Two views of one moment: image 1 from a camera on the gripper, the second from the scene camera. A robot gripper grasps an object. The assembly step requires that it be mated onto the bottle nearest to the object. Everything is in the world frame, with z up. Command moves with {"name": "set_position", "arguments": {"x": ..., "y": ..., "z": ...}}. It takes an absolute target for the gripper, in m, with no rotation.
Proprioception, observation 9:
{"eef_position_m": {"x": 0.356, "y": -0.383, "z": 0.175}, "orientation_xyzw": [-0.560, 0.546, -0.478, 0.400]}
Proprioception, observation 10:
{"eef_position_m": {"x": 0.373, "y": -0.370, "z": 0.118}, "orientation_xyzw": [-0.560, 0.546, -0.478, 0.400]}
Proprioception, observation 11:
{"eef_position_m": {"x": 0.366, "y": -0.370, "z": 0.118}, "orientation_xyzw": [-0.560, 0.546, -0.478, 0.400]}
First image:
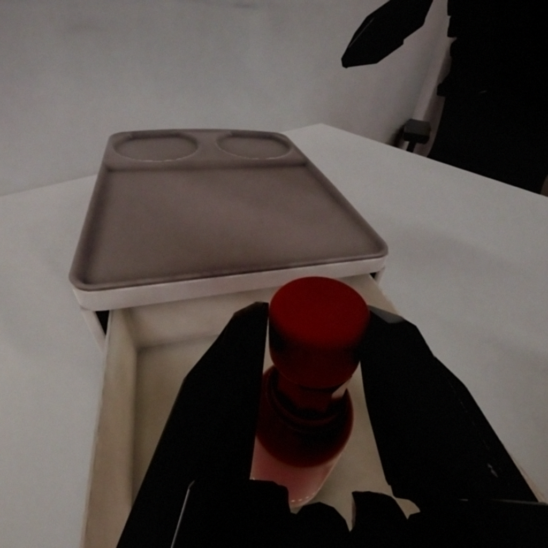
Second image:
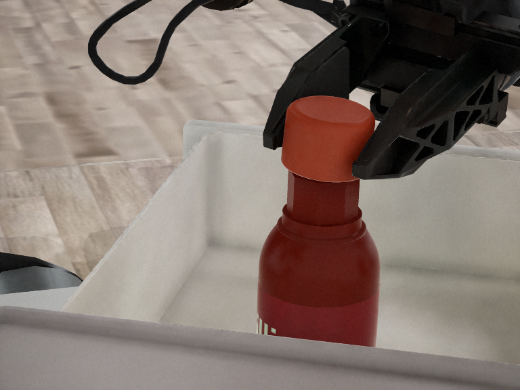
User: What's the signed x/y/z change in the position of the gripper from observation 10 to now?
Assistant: {"x": -0.007, "y": 0.000, "z": 0.000}
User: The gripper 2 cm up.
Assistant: {"name": "set_position", "arguments": {"x": 0.366, "y": -0.370, "z": 0.138}}
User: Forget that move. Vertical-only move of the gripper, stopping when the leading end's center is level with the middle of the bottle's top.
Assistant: {"name": "set_position", "arguments": {"x": 0.366, "y": -0.370, "z": 0.115}}
